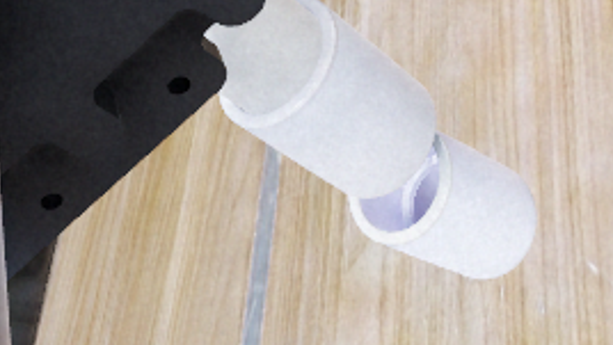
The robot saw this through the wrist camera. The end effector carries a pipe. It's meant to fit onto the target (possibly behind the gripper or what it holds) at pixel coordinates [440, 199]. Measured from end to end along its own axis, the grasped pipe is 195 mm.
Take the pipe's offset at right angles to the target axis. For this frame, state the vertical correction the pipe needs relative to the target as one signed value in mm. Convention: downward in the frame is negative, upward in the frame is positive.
-8.6 mm

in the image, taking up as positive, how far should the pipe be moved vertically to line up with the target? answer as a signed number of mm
-8.6 mm

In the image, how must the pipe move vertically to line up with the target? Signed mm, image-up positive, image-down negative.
-8.6 mm

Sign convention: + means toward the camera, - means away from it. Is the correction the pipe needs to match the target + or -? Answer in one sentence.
The correction is -.

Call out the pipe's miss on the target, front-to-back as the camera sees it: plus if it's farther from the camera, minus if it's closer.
-4.4 mm

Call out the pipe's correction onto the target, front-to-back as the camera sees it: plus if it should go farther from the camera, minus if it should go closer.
+4.4 mm

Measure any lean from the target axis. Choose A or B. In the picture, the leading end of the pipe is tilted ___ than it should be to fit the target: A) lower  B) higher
A

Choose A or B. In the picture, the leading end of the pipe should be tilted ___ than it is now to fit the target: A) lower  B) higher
B

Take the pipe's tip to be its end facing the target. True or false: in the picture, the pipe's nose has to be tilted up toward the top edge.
True
